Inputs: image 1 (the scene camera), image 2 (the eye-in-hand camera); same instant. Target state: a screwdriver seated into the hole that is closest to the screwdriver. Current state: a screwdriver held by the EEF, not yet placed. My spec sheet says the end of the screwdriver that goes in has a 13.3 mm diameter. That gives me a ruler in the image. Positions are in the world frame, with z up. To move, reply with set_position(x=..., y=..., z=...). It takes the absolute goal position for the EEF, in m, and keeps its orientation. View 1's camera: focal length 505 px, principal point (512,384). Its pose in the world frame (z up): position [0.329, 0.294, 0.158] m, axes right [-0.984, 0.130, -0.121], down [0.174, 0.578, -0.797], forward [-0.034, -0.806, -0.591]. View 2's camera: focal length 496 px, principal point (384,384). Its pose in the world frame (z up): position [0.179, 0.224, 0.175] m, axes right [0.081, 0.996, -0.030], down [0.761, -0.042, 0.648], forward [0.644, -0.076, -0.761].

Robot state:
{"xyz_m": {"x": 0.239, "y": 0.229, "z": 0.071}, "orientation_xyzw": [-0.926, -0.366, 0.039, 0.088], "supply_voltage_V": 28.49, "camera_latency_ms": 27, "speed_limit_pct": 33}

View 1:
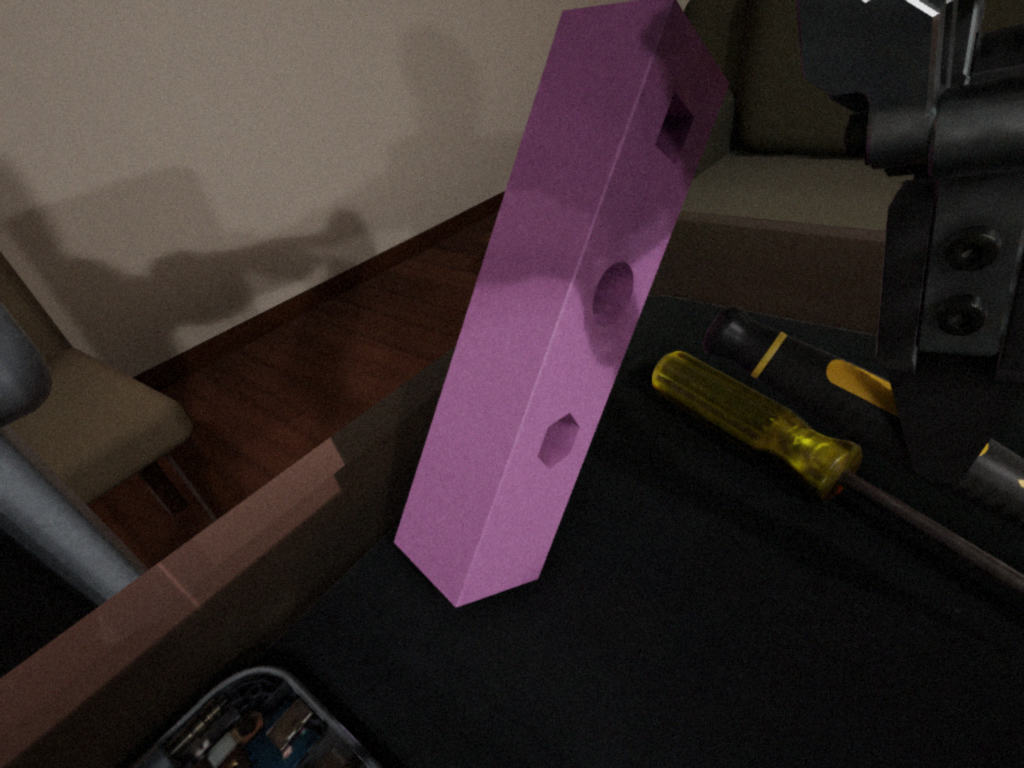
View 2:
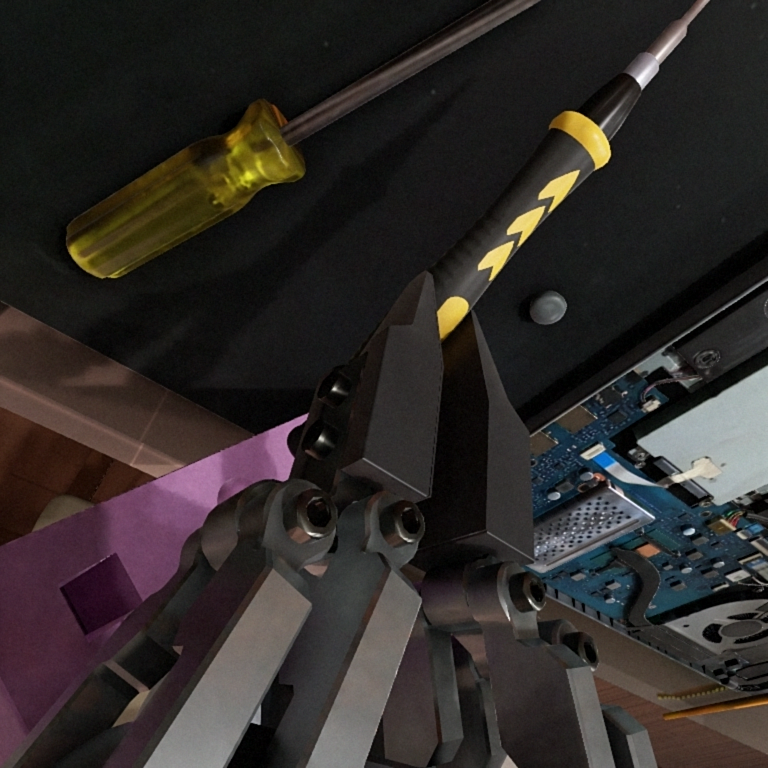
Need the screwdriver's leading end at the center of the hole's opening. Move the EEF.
set_position(x=0.258, y=0.209, z=0.073)
